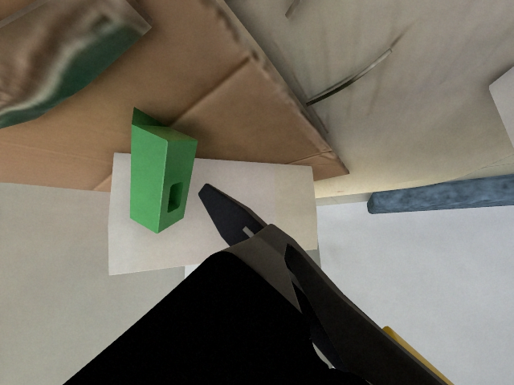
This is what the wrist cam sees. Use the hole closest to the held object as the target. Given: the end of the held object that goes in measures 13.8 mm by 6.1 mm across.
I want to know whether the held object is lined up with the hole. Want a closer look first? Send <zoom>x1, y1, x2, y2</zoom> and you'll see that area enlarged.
<zoom>140, 130, 290, 280</zoom>
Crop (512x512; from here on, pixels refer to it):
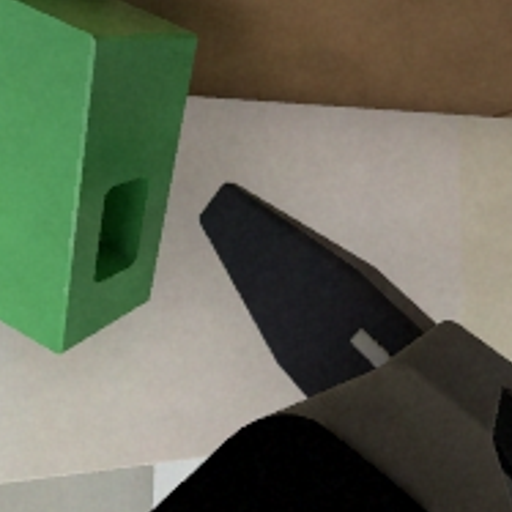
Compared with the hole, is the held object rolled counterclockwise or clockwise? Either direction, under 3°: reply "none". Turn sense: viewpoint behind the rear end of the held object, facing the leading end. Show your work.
Across its leading end, its midline runs from (199, 220) to (229, 178)
Matched to the hole, that would run from (204, 219) to (224, 178)
So it's rolled about 16° clockwise
Answer: clockwise
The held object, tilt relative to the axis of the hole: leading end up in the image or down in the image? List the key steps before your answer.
Leading end at (214, 199)
30 mm back along its center line: (345, 333)
If it were straight, that would be at (382, 283)
The difference has a component of 61.8 px down in the image
At about 6.95 px/mm, that's 61.8 / 6.95 = 8.9 mm
Its rear end leans asin(8.9 / 30) = 17° that way, so its leading end points up in the image
Answer: up
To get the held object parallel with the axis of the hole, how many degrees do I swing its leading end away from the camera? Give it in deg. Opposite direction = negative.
-2
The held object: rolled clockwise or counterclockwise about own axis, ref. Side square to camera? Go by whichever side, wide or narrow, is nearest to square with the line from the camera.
counterclockwise
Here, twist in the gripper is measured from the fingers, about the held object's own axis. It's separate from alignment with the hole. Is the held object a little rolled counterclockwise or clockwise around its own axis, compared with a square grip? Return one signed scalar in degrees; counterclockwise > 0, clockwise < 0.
-3
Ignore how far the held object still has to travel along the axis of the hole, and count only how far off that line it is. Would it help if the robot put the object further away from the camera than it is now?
No
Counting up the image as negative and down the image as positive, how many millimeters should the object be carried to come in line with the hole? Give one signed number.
+10.3 mm
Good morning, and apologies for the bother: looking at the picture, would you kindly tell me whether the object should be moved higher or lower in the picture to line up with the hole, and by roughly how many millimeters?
Lower, by 10.3 mm
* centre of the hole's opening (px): (122, 229)
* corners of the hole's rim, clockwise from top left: (105, 188), (150, 173), (135, 264), (92, 286)
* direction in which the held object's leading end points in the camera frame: [-0.72, -0.65, 0.26]
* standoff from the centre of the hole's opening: 6.6 mm
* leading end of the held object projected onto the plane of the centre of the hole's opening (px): (179, 182)
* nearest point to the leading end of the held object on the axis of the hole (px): (159, 249)
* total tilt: 17°
